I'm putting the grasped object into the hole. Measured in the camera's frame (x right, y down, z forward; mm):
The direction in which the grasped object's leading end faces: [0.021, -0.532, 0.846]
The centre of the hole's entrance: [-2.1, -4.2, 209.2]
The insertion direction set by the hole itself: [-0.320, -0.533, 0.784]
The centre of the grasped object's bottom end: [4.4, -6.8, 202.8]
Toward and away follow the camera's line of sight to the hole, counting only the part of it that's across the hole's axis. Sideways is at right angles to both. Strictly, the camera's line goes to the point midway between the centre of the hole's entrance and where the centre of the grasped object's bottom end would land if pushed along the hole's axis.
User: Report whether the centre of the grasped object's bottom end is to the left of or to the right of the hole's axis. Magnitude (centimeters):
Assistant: right, 0.70 cm
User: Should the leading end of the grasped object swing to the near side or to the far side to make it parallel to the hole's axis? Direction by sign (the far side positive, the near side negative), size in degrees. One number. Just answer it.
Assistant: -11
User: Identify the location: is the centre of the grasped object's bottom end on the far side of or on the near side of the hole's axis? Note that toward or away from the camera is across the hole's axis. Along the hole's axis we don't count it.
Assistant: near side
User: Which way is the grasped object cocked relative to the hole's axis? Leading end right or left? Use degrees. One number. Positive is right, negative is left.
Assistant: 17
